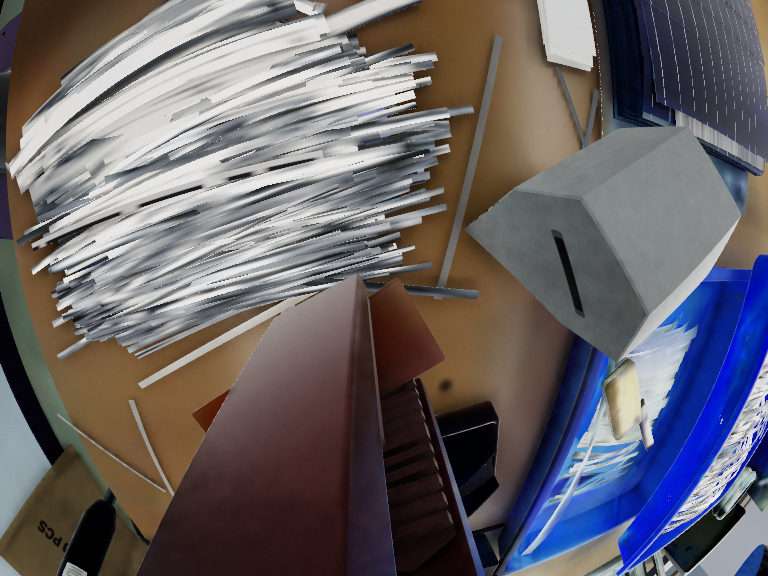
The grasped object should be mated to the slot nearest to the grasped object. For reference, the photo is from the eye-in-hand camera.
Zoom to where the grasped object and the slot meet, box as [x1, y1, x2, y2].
[360, 40, 710, 390]
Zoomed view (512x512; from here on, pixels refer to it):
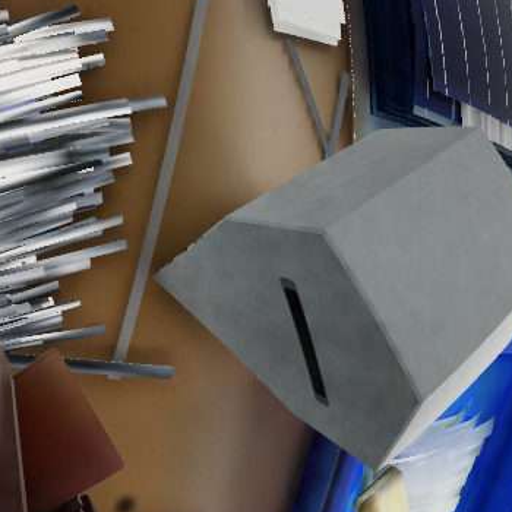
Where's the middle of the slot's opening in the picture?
(307, 345)
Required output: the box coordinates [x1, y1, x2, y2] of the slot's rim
[282, 286, 326, 399]
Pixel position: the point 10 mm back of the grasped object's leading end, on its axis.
(38, 441)
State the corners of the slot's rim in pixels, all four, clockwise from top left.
(282, 286), (296, 290), (326, 399), (314, 392)
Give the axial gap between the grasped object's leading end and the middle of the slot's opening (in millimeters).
41 mm
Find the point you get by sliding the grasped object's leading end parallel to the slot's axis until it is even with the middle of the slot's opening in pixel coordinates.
(291, 281)
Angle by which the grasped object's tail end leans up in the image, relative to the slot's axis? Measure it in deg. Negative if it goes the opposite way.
0
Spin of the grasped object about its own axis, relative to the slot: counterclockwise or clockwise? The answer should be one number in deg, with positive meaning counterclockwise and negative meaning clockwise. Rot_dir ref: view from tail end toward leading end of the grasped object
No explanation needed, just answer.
10
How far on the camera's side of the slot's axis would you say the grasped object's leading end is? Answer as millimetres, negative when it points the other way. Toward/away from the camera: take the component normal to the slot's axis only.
9
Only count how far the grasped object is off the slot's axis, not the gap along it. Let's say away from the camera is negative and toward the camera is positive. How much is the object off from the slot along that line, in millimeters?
+9 mm
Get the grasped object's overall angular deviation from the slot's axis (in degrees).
0°
